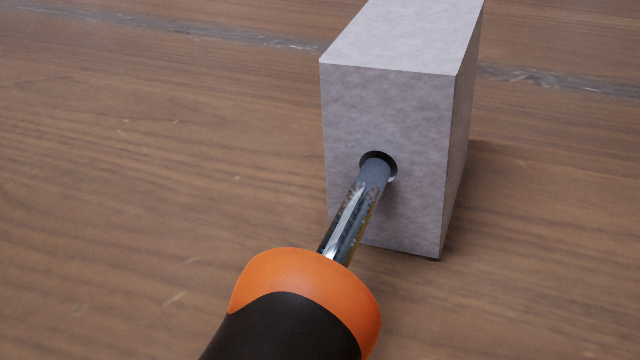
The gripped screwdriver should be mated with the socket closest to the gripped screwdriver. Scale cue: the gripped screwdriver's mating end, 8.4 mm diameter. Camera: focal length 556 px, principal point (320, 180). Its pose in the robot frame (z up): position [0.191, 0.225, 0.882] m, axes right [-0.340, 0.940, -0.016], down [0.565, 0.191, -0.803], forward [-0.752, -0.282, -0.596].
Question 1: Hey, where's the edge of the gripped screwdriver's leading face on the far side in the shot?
(372, 179)
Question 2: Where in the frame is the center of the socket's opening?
(378, 167)
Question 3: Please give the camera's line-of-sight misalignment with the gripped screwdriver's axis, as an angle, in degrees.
40 degrees
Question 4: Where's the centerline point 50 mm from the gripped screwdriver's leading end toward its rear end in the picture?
(311, 301)
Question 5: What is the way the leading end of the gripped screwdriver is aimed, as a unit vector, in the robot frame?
[-1.00, 0.02, 0.04]
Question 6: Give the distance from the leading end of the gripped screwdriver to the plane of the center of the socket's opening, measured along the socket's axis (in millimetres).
2 mm
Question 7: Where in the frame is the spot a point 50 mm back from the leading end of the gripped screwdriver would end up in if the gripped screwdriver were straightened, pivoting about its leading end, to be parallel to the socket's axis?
(316, 296)
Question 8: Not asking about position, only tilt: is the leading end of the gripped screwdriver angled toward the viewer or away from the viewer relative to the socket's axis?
toward
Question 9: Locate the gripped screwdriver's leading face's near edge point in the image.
(381, 159)
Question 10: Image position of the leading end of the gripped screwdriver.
(376, 169)
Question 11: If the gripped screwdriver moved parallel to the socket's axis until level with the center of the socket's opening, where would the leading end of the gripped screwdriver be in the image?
(378, 166)
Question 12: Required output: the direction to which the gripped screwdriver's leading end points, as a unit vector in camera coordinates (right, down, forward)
[0.36, -0.59, 0.72]
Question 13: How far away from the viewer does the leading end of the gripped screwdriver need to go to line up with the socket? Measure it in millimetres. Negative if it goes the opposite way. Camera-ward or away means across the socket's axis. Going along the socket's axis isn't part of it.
0
